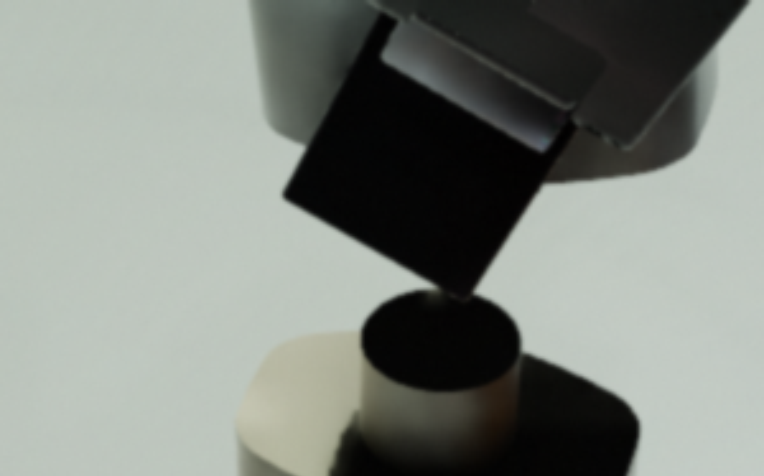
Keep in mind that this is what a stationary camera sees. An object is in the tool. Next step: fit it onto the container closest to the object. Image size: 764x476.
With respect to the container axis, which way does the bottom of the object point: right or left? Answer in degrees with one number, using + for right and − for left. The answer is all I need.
5
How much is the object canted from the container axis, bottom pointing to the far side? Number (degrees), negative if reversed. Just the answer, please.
-1
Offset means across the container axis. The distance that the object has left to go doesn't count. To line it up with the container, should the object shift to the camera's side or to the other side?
the other side
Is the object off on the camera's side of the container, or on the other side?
the camera's side
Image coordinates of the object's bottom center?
(488, 94)
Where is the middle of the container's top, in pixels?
(440, 338)
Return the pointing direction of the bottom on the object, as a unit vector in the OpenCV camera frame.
[0.07, 0.74, 0.67]
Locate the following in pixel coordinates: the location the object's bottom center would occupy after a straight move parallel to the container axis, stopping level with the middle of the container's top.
(477, 358)
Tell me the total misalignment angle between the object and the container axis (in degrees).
6 degrees
